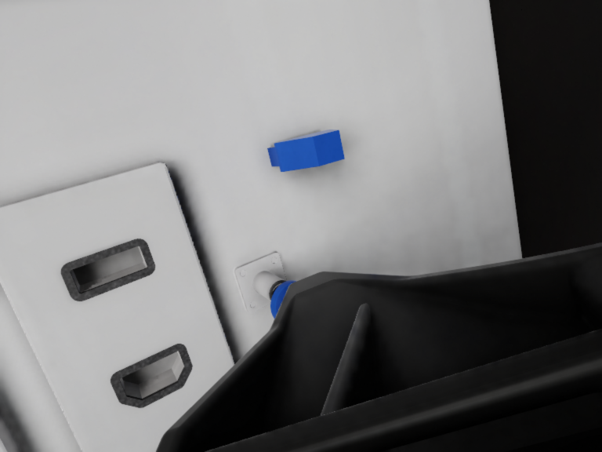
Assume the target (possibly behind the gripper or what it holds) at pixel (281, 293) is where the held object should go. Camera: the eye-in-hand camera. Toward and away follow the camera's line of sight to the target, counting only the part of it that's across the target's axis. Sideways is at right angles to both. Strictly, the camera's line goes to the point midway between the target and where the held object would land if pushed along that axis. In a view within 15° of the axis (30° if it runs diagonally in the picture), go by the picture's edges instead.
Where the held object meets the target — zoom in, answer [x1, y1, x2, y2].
[240, 250, 340, 350]
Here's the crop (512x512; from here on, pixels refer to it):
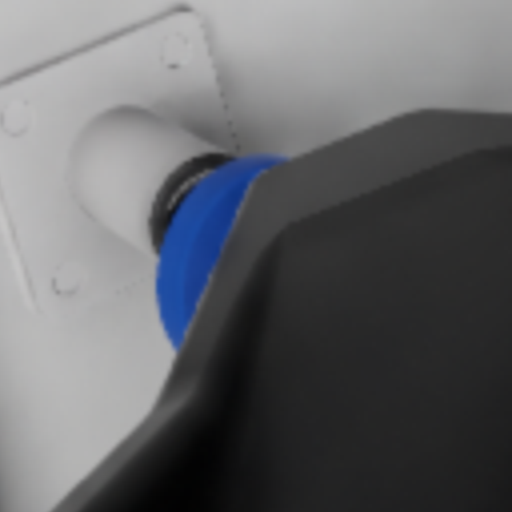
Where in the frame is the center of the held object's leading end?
(253, 268)
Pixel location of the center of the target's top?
(212, 220)
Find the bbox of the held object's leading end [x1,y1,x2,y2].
[152, 152, 348, 385]
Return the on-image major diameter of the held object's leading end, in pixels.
237 px
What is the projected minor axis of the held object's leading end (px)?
191 px
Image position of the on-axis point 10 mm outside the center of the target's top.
(282, 262)
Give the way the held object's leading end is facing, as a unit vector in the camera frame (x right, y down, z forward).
[-0.55, -0.04, 0.83]
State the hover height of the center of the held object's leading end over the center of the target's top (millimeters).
4.2 mm
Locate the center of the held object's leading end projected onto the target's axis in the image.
(241, 237)
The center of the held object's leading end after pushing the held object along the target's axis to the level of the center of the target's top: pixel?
(224, 250)
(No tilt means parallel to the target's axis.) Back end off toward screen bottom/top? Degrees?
Toward screen top, 7°
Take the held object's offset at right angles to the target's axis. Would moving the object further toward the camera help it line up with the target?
Yes
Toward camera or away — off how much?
1.9 mm away from the camera.
